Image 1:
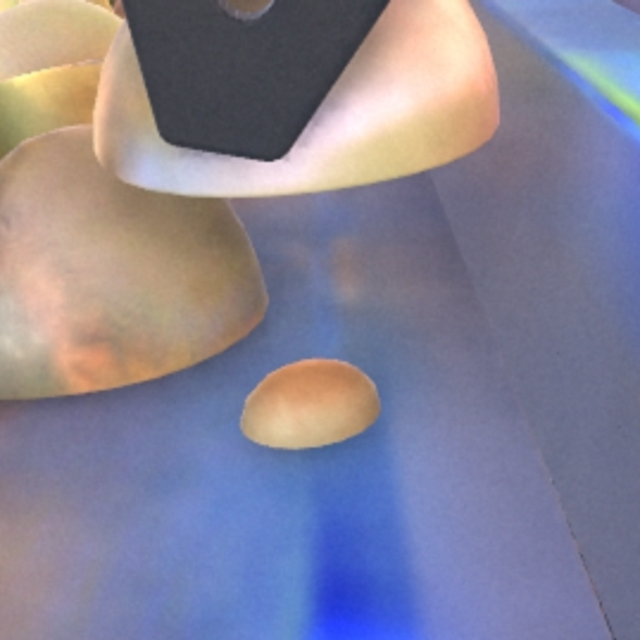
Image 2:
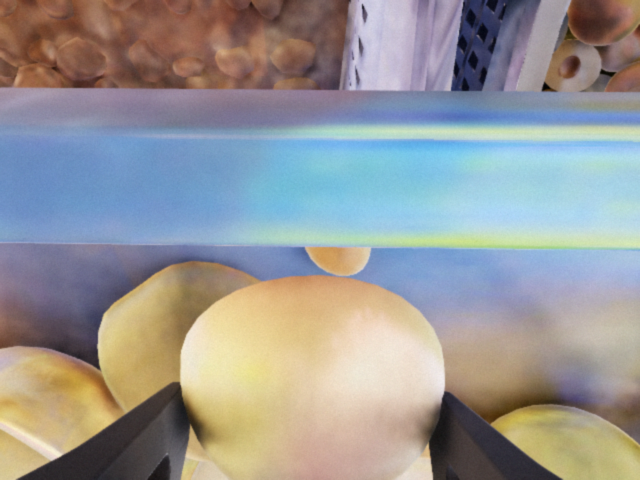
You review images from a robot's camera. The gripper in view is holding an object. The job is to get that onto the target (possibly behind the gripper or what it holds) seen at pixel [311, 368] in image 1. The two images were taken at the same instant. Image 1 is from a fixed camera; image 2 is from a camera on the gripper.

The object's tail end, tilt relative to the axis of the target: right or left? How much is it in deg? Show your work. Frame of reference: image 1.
Leading end at (287, 130)
10 mm back along its center line: (284, 56)
If it were straight, that would be at (286, 55)
The difference has a component of 2.0 px left
At about 7.49 px/mm, that's 2.0 / 7.49 = 0.3 mm
Its tail end leans asin(0.3 / 10) = 2° that way, so its leading end points right
=> 2° left
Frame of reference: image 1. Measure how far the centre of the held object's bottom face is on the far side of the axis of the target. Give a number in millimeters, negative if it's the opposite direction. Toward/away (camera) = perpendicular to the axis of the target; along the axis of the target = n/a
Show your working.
Image 1: leading end at (287, 130), target at (311, 368)
Image 2: leading end at (313, 371), target at (336, 257)
Let g be the gap along the axis, d the offset away from image 1's camera, and s the offset to the right in image 1
s ≈ -3.5 mm
In image 1 it looks 33.5 mm out along the axis: 0.87 g + 0.49 d + 0.01 s = 33.5
In image 2 it looks -5.4 mm across the axis (right is positive): -1.0 d + 0.04 s = -5.4
Solving: g = 35.6 mm, d = 5.3 mm
=> 5.3
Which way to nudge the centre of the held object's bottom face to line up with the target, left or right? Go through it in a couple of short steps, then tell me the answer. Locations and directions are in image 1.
Leading end at (287, 130), target at (311, 368)
Gap along the axis ≈ 35.6 mm
Pushed straight on, it lands at (289, 352)
Its miss has a component of 22.3 px left
Scale that way ≈ 6.34 px/mm
Offset = 22.3 / 6.34 = 3.5 mm
=> right
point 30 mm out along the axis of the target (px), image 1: (312, 180)
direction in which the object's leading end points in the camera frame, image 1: [0.12, 0.83, 0.54]
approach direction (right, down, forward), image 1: [0.09, 0.84, 0.54]
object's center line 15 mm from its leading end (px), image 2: (312, 434)
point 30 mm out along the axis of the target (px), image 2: (338, 341)
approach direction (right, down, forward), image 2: [0.01, -0.59, 0.81]
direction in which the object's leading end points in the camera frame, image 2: [0.01, -0.61, 0.79]
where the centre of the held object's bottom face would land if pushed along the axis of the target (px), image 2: (316, 267)
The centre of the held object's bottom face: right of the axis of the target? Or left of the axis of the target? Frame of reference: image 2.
left
